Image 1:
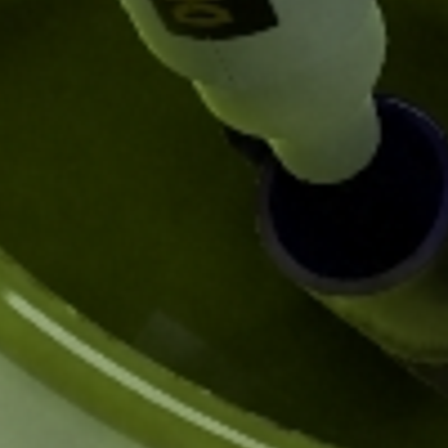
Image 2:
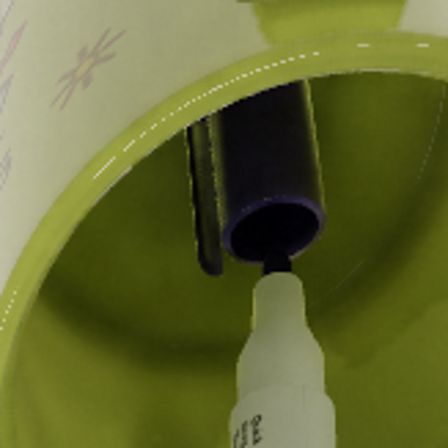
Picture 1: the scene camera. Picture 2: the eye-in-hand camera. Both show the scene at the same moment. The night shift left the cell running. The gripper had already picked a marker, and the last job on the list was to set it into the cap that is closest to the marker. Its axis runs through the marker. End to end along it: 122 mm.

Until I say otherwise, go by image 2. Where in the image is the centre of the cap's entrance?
(274, 233)

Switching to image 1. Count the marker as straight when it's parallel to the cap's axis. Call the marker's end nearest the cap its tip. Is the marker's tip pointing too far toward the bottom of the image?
Yes

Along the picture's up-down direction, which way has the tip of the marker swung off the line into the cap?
Downward

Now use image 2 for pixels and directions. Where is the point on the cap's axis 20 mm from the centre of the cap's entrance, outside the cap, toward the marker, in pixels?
(290, 363)

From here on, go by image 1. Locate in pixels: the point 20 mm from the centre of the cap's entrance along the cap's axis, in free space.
(259, 98)

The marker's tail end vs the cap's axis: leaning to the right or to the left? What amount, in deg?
Right, 6°

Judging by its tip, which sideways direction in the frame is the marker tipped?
Left

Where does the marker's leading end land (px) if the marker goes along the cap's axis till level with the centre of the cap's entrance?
(358, 191)

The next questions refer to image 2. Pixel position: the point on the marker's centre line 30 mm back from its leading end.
(282, 427)

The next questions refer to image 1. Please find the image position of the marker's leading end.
(349, 183)

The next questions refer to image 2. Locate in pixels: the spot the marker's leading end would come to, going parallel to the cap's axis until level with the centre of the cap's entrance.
(274, 232)

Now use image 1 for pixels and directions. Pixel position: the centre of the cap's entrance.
(355, 191)

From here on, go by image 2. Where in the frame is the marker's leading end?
(276, 246)

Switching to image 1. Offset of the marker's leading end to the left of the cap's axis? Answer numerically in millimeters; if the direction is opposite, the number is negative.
-0.2

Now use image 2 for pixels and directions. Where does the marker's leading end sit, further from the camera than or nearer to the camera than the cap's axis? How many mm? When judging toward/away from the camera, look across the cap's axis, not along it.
Nearer, 0.2 mm

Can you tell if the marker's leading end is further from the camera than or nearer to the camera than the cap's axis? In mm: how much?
Nearer, 0.2 mm
